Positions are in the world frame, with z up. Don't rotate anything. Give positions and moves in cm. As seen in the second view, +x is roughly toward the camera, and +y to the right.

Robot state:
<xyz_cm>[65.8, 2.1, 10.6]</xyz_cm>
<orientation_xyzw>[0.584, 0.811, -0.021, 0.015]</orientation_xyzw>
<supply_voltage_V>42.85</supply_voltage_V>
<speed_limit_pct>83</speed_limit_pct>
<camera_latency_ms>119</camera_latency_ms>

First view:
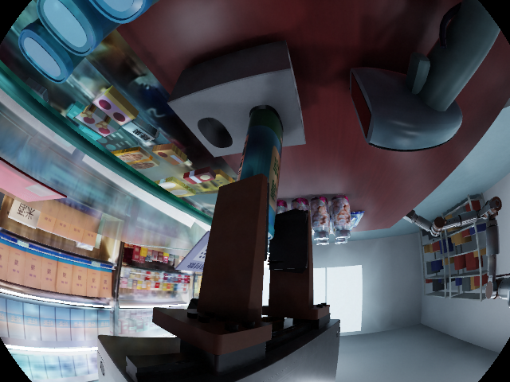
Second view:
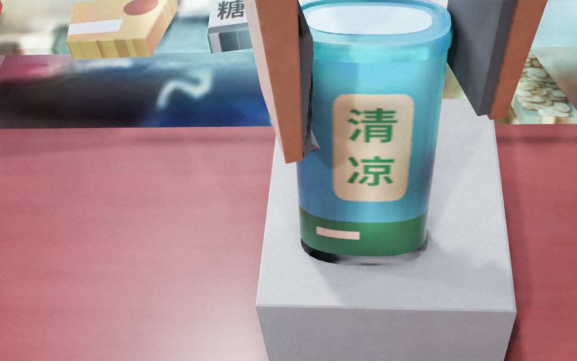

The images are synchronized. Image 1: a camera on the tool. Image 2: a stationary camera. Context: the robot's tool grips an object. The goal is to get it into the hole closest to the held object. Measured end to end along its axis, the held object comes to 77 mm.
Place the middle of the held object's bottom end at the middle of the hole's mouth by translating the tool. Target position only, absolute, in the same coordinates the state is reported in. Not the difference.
[65.8, 2.1, 10.2]
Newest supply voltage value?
42.85 V
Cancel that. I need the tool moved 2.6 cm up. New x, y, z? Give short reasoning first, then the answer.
Now at [65.8, 2.1, 10.6]
Move by [0.0, 0.0, 2.6]
x: 65.8 + 0.0 = 65.8
y: 2.1 + 0.0 = 2.1
z: 10.6 + 2.6 = 13.2
Final answer: [65.8, 2.1, 13.2]
